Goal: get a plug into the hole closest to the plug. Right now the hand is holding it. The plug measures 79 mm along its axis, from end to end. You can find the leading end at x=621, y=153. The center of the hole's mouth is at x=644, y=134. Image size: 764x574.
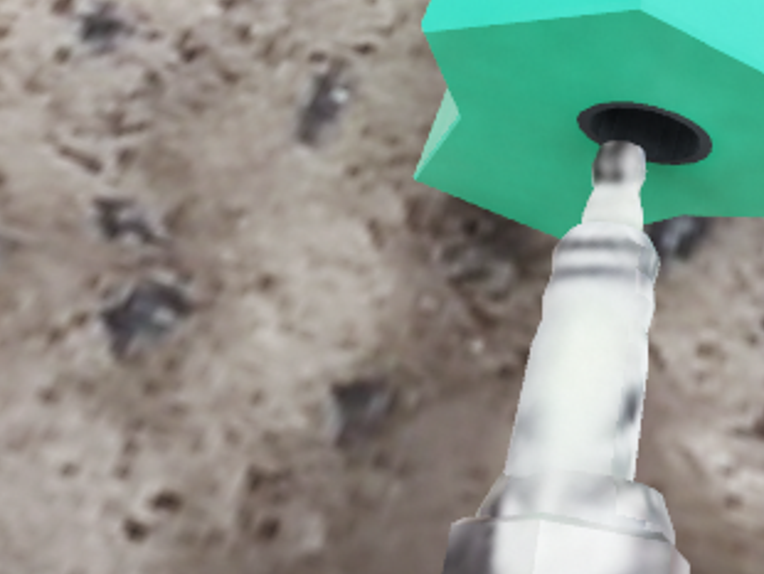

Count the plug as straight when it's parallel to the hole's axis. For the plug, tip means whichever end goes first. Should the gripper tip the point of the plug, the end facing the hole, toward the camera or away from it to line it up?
Toward the camera
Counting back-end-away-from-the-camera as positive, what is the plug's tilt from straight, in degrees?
-9 degrees
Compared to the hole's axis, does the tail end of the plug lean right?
yes
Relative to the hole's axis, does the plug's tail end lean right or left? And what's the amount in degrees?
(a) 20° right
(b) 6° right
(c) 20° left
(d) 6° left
b
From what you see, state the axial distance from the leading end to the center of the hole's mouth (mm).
3 mm
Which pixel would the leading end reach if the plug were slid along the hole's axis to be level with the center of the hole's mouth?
x=627, y=131
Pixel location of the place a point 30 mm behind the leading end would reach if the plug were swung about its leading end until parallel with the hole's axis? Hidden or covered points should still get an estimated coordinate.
x=541, y=433
